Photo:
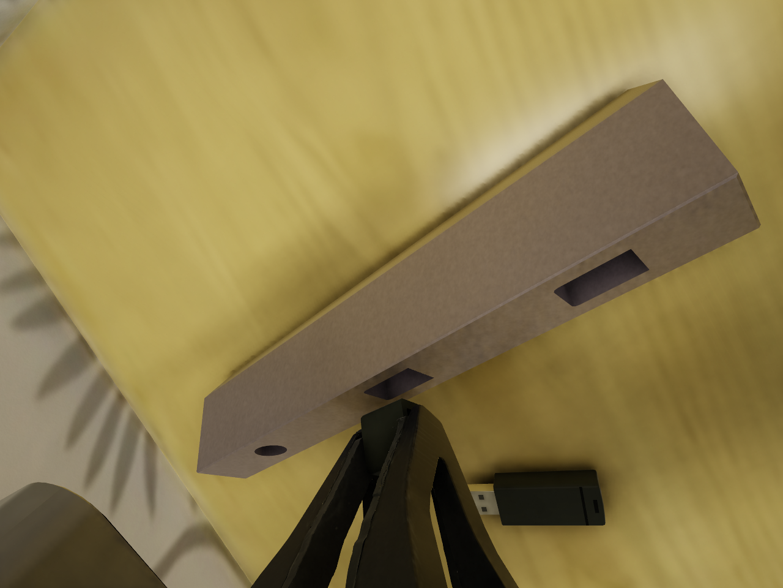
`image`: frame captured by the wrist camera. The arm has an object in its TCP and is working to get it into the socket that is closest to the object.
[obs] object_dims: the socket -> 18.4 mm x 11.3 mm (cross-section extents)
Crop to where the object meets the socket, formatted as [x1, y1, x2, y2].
[300, 310, 470, 480]
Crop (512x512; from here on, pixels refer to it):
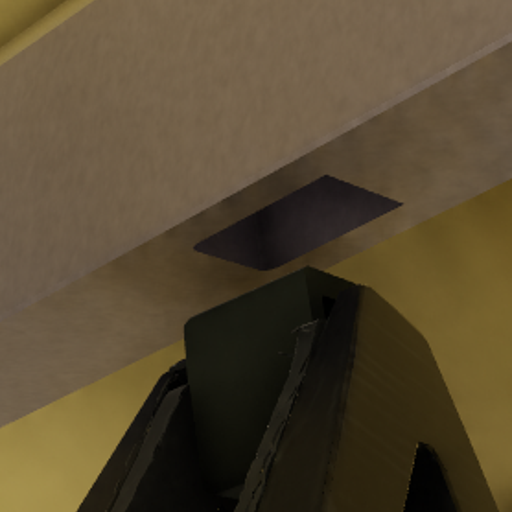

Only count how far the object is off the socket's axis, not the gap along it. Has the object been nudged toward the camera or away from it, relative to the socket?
Away from it

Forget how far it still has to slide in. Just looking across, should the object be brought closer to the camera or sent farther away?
closer

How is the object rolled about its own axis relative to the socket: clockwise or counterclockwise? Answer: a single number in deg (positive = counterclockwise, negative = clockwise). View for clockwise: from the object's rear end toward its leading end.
-5

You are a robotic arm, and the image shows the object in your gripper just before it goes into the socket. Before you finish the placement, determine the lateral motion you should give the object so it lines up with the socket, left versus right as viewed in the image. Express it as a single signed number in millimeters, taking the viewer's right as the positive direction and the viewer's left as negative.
+4 mm

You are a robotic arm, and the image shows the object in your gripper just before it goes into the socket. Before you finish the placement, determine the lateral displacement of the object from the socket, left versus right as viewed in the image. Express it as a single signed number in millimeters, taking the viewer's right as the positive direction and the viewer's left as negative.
-4 mm

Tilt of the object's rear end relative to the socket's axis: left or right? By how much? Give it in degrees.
right, 1°
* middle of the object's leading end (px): (267, 301)
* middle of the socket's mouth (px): (295, 226)
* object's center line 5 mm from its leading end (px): (275, 349)
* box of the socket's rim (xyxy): [187, 174, 404, 272]
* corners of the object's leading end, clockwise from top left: (177, 319), (303, 263), (358, 284), (236, 336)
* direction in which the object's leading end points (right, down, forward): [-0.15, -0.81, 0.56]
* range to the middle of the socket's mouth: 14.2 cm

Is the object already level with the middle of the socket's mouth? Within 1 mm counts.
no
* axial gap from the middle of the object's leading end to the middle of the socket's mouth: 3 mm
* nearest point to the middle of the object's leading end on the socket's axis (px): (299, 258)
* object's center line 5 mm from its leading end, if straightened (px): (274, 349)
